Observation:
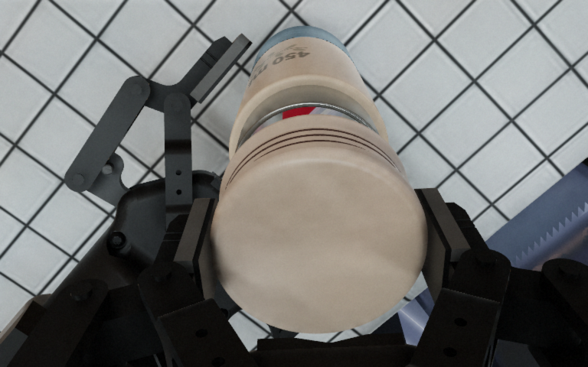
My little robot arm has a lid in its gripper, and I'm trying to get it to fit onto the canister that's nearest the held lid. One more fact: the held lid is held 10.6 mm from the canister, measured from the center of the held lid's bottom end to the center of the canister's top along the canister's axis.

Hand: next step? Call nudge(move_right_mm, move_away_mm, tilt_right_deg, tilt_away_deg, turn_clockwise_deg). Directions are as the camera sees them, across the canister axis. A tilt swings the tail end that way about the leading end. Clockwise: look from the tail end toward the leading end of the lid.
nudge(-0.7, -4.5, -1, -3, 0)
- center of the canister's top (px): [310, 179]
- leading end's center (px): [314, 203]
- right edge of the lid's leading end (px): [409, 195]
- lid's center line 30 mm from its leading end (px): [319, 252]
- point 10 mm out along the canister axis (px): [311, 190]
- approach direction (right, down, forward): [0.00, -0.40, 0.92]
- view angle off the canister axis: 23°
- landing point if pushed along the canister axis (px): [313, 190]
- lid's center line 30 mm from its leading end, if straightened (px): [318, 247]
